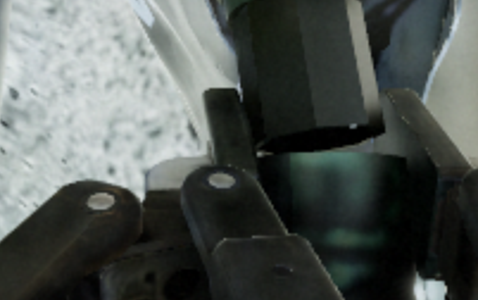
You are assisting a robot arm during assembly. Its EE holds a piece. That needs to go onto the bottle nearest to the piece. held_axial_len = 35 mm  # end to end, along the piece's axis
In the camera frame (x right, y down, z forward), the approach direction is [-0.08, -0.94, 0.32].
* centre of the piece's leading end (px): (321,161)
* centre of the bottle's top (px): (316,141)
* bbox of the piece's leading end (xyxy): [238, 151, 407, 170]
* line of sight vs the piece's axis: 84°
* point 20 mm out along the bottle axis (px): (333,248)
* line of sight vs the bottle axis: 79°
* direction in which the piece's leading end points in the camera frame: [0.01, -0.97, 0.24]
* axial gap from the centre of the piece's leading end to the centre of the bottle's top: 4.0 mm
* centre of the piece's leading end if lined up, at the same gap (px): (319,162)
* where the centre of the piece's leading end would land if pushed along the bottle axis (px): (317,140)

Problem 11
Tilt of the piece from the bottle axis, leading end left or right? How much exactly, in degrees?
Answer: 7° right

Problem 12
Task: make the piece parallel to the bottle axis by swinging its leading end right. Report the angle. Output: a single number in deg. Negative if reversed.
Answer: -7

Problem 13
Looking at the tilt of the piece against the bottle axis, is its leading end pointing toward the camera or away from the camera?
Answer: toward

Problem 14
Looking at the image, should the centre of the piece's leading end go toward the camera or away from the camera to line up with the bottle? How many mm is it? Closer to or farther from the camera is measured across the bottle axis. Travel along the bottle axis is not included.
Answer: Hard to tell from this view: probably between 6.0 mm toward and 4.0 mm away. I'd look again from closer, or from another side.
